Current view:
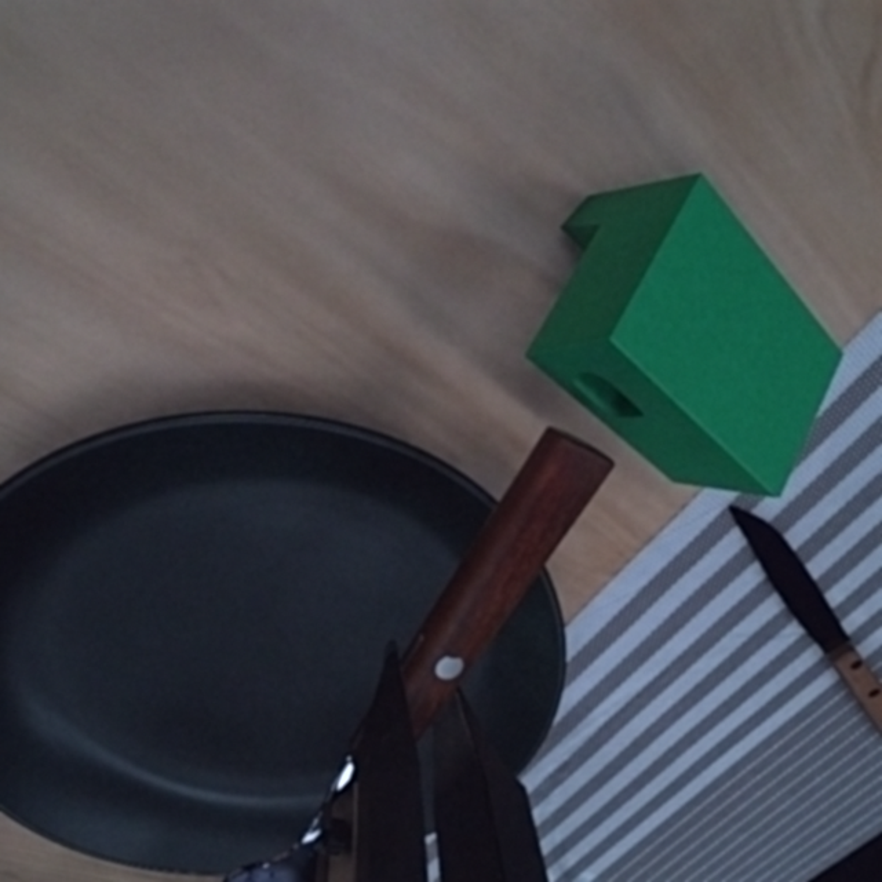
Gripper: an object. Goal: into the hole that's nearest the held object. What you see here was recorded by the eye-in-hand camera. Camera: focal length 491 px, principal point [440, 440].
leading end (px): [582, 439]
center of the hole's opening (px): [604, 395]
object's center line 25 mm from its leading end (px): [522, 530]
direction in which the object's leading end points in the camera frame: [0.51, -0.84, -0.18]
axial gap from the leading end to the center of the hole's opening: 12.0 mm
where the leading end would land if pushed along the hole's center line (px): [606, 395]
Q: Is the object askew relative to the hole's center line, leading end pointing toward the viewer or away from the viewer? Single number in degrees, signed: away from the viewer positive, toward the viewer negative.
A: -20
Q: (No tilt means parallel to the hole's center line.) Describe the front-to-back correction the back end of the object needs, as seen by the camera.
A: Leaning toward the camera
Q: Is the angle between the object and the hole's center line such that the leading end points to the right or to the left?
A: right
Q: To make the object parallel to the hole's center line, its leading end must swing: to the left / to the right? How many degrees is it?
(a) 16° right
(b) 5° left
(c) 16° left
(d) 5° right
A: b
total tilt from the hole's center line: 21°
